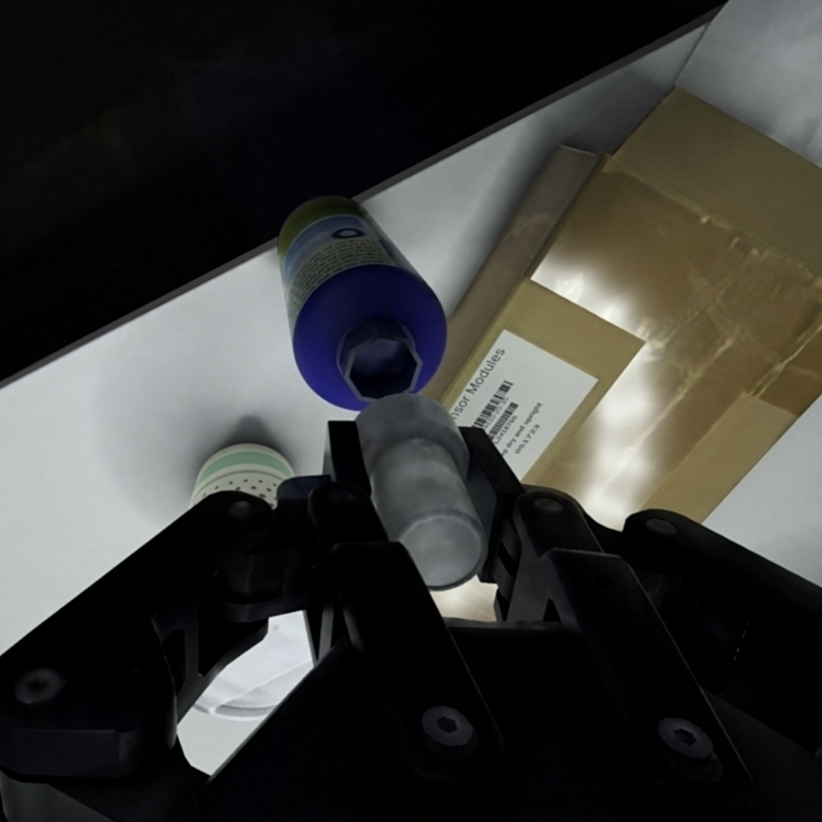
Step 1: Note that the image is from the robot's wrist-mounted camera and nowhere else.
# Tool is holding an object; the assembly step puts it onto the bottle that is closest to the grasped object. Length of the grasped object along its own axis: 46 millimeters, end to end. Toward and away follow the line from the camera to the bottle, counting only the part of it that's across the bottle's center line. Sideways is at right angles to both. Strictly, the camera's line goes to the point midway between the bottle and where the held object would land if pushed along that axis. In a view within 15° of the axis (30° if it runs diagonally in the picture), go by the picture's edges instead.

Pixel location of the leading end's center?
[401, 444]
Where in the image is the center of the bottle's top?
[383, 370]
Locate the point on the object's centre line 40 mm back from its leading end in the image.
[434, 536]
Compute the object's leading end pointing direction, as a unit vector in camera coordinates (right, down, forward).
[-0.01, -0.41, 0.91]
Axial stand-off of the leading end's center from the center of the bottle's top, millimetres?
33.7 mm
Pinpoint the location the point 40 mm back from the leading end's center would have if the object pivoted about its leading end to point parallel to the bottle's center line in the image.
[444, 545]
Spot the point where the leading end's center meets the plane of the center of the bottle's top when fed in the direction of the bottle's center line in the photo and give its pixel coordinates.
[377, 387]
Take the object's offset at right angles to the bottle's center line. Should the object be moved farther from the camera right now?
No
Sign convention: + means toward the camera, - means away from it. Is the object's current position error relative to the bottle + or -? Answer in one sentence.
The error is -.
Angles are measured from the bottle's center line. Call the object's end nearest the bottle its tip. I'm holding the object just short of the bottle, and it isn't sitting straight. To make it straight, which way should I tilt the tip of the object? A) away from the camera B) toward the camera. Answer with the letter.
B
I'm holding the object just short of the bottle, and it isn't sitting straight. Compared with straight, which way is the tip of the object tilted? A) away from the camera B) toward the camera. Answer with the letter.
A
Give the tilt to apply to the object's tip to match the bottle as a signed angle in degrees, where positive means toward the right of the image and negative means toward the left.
-1.5°
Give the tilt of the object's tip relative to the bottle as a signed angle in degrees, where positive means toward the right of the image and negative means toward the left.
+1.5°
